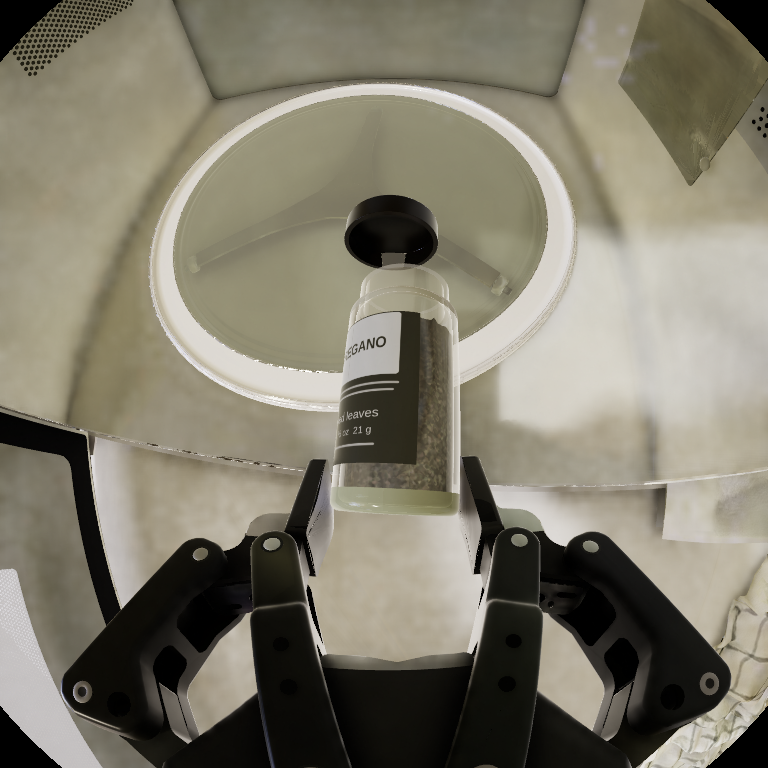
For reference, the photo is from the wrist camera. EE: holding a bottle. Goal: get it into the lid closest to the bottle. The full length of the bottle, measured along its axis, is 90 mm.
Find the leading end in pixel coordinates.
(404, 292)
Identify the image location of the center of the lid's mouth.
(390, 244)
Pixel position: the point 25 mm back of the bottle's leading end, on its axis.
(402, 343)
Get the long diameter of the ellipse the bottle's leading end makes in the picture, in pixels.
87
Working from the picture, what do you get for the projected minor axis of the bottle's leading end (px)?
52
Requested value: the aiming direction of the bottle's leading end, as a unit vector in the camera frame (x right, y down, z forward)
[0.06, -0.93, 0.36]
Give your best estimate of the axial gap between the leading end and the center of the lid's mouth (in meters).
0.028
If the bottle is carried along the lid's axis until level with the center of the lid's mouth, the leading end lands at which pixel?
(407, 241)
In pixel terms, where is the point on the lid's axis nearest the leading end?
(387, 294)
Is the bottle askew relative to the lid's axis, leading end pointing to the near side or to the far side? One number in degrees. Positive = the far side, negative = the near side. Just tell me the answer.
4.6
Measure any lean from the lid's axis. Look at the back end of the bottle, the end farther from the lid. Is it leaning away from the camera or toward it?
Toward it
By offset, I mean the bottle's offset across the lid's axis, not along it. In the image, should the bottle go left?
Yes
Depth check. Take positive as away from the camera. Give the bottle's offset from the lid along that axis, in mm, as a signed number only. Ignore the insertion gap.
-2
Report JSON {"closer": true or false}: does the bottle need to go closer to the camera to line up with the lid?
{"closer": false}
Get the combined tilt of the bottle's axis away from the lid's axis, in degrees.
4.6
